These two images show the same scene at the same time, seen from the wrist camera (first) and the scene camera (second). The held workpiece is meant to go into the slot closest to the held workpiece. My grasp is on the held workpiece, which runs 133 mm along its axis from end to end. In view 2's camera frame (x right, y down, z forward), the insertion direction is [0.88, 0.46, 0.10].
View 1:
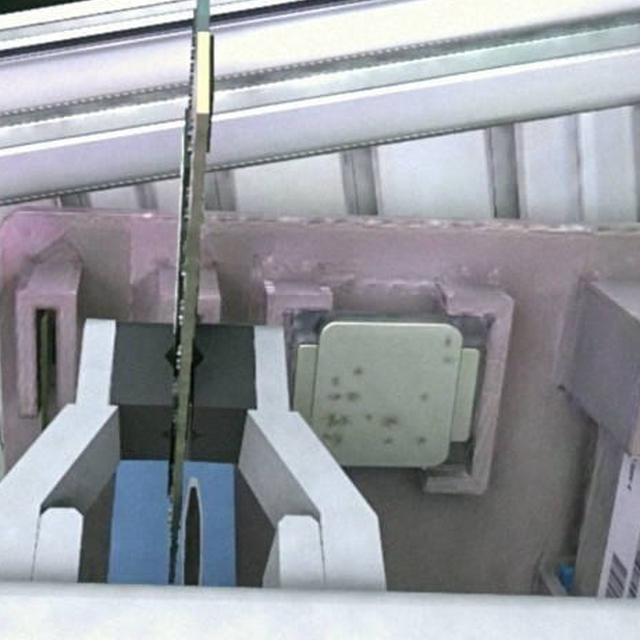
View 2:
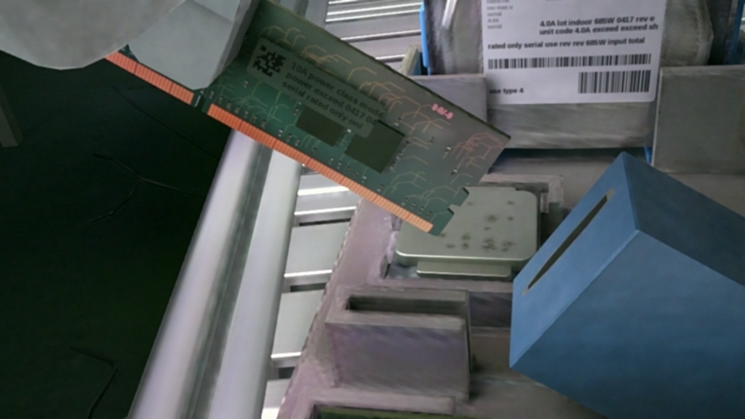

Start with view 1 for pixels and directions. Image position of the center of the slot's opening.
(192, 545)
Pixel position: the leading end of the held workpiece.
(173, 514)
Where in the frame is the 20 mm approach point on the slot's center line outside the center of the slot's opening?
(195, 510)
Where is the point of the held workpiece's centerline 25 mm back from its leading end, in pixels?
(176, 463)
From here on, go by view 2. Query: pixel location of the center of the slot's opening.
(565, 245)
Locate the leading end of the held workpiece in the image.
(472, 189)
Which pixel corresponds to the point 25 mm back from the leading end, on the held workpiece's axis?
(372, 134)
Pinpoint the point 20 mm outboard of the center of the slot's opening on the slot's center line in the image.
(490, 205)
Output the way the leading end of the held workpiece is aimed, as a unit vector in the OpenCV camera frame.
[0.87, 0.48, 0.11]
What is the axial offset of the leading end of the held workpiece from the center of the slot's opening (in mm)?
27.0 mm
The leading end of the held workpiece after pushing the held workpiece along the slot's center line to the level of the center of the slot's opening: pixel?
(577, 245)
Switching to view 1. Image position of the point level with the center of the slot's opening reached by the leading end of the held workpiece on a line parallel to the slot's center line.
(171, 562)
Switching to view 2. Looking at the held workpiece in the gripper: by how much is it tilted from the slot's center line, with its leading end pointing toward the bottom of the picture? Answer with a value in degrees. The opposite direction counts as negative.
1
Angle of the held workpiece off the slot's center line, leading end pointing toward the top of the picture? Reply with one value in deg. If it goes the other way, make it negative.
-1
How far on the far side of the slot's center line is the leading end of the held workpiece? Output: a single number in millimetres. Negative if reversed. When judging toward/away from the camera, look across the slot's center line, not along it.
-6.6
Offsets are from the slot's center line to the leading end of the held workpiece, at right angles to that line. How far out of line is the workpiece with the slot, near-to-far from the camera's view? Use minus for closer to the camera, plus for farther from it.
-6.6 mm
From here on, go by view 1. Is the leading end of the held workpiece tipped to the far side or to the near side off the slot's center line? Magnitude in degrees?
Far side, 1 degree
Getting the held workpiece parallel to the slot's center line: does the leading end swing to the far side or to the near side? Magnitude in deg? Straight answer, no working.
Near side, 1 degree
